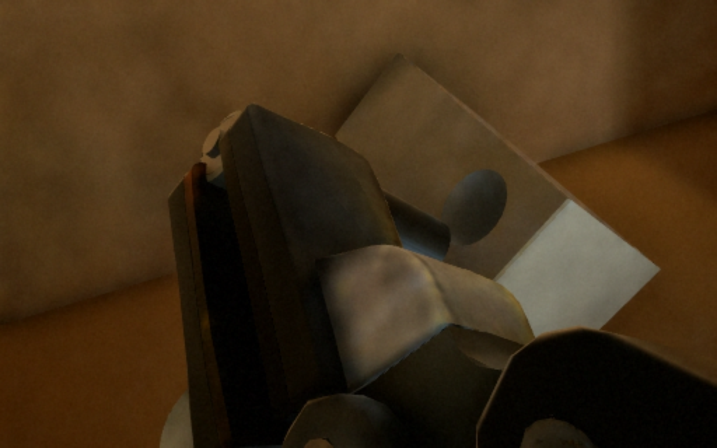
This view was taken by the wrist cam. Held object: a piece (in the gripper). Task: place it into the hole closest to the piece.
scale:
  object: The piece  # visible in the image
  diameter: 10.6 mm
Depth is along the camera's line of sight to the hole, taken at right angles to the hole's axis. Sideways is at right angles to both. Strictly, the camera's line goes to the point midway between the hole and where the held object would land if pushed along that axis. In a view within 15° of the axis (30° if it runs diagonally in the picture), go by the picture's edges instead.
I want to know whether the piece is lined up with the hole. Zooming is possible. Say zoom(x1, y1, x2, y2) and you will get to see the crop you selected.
zoom(260, 60, 580, 380)
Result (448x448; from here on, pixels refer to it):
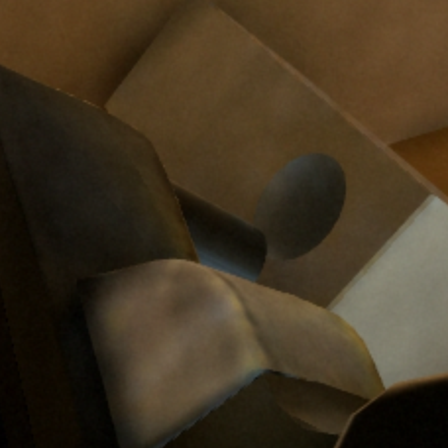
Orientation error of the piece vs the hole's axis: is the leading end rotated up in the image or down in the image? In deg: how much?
up, 1°
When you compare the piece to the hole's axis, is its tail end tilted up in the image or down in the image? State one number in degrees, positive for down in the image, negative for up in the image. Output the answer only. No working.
1
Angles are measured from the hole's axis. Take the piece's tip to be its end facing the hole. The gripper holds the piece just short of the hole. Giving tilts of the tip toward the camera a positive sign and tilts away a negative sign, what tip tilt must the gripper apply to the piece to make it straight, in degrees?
+4°
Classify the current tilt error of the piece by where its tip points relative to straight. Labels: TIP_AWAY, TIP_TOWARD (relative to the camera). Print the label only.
TIP_AWAY
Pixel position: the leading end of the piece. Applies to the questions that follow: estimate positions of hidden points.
[236, 263]
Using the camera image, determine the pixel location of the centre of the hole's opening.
[297, 206]
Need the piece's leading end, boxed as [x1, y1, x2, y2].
[204, 224, 269, 303]
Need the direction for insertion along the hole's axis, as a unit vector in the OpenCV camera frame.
[0.73, 0.39, 0.56]
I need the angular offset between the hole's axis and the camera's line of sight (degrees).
47°
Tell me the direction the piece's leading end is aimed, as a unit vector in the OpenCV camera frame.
[0.71, 0.34, 0.62]
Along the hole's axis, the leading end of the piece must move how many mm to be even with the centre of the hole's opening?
6.7 mm
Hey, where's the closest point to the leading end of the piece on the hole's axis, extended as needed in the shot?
[264, 184]
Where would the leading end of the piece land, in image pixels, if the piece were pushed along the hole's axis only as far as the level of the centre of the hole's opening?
[270, 282]
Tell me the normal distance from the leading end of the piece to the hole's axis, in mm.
10.8 mm
